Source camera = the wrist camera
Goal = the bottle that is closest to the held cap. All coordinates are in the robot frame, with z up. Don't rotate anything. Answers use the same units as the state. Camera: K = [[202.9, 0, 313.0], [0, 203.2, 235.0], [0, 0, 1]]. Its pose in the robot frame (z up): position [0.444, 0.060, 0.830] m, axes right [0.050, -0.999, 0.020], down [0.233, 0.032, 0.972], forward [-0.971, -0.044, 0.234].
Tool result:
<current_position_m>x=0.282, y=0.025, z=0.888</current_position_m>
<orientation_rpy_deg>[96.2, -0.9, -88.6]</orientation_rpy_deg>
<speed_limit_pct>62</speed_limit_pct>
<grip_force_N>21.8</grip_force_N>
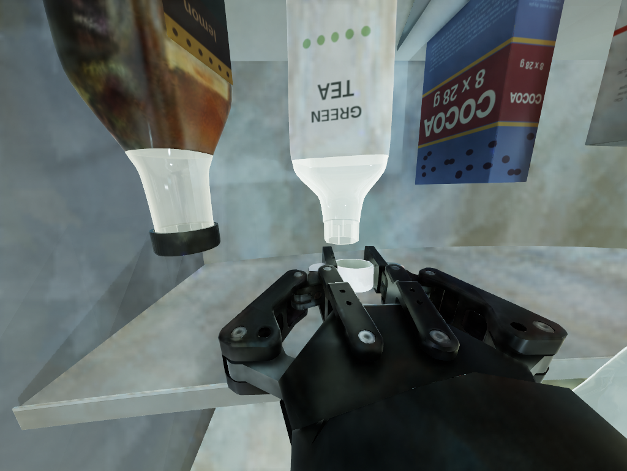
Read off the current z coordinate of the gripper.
0.888
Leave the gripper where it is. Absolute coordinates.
x=0.282, y=0.025, z=0.888
